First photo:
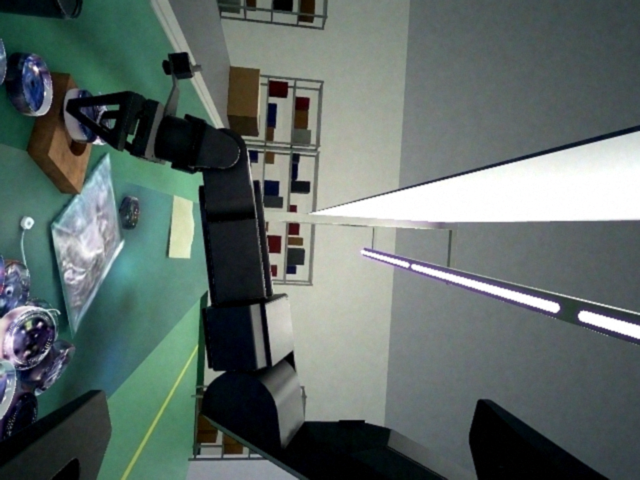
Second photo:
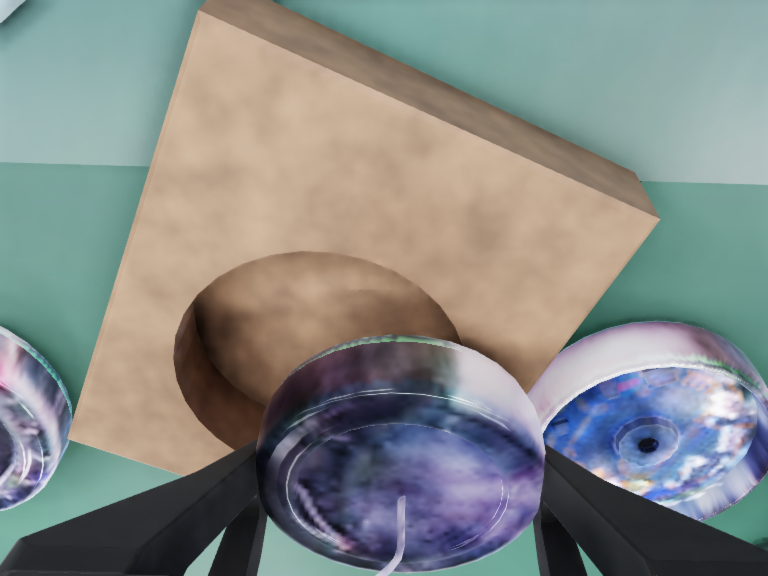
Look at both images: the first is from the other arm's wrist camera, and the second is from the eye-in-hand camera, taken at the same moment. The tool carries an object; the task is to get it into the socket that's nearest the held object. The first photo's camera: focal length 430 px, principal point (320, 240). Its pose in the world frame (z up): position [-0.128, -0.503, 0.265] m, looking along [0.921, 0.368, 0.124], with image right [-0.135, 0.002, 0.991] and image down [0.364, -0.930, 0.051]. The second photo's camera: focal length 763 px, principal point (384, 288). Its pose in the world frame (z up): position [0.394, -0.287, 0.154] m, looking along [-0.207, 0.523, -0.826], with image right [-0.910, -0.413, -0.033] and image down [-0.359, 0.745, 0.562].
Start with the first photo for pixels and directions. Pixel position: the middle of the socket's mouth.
(77, 129)
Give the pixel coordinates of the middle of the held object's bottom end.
(75, 116)
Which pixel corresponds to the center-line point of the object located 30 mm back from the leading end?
(101, 116)
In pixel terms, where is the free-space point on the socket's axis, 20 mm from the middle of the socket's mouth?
(93, 130)
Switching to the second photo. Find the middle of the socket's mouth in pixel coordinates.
(320, 376)
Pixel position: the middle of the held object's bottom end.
(400, 433)
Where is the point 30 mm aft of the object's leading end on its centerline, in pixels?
(398, 546)
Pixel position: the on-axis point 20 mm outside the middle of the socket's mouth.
(310, 439)
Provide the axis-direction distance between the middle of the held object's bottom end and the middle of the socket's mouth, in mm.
5 mm
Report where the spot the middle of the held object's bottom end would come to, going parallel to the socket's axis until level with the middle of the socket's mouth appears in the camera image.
(400, 417)
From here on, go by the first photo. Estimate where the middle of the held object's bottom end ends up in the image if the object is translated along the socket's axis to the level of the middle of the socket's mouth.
(70, 115)
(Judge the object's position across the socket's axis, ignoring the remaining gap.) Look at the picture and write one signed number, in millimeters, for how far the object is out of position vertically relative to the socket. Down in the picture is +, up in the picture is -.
-16 mm
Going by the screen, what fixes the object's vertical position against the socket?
Bring it lower
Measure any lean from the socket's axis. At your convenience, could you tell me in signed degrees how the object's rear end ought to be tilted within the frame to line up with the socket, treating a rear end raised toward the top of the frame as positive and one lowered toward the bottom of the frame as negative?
-3°
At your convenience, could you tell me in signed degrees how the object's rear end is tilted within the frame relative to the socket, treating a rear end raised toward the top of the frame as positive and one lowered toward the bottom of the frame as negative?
+3°
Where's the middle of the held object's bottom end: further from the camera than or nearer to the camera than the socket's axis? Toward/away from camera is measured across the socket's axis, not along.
Nearer
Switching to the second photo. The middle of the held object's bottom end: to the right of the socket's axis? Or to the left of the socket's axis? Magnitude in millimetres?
Right, 20 mm
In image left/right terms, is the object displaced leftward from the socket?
No
